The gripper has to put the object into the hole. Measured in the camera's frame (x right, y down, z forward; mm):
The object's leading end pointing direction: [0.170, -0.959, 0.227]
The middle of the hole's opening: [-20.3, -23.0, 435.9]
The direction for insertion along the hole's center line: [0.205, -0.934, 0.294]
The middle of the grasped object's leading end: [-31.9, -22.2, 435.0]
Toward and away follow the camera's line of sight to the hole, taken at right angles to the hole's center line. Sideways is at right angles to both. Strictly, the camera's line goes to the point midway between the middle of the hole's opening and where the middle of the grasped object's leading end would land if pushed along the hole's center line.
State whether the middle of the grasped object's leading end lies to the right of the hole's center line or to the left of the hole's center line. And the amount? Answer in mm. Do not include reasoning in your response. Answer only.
Left, 11 mm

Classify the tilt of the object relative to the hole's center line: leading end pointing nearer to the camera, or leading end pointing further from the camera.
Nearer

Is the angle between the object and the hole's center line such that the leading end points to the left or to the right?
Left
